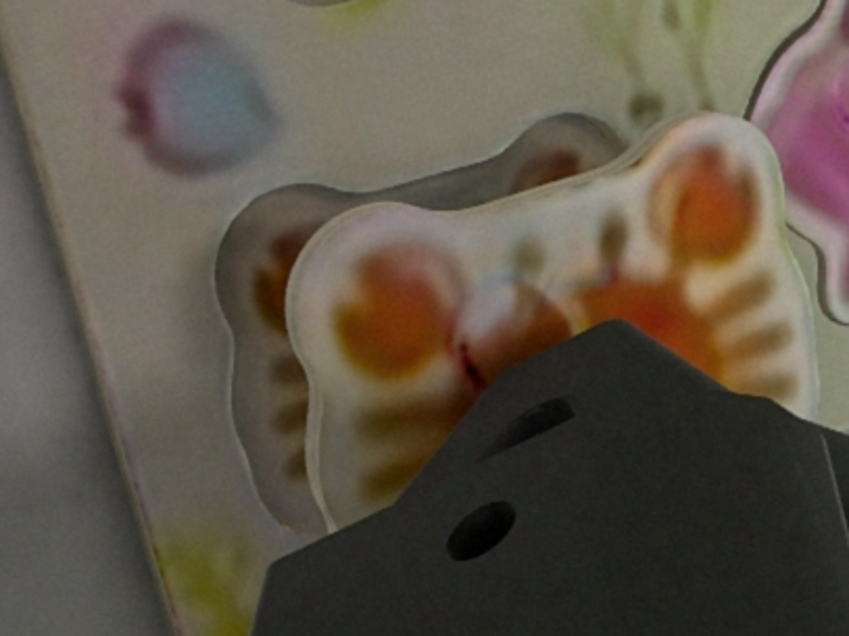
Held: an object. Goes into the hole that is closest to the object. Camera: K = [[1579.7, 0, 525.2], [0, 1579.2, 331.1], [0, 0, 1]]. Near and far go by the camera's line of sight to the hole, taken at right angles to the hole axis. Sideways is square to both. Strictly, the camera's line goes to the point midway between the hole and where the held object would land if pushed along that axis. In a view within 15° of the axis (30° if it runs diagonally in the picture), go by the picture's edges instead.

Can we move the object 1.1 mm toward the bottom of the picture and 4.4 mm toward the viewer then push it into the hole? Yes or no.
No. That move goes the wrong way. Move the object 1.1 mm toward the bottom of the picture and 4.4 mm away from the viewer. Then push it straight in.
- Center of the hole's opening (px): (455, 322)
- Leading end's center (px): (561, 356)
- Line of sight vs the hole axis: 29 deg
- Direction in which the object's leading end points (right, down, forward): [-0.45, -0.21, 0.87]
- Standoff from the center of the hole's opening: 32.1 mm
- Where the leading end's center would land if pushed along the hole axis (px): (430, 302)
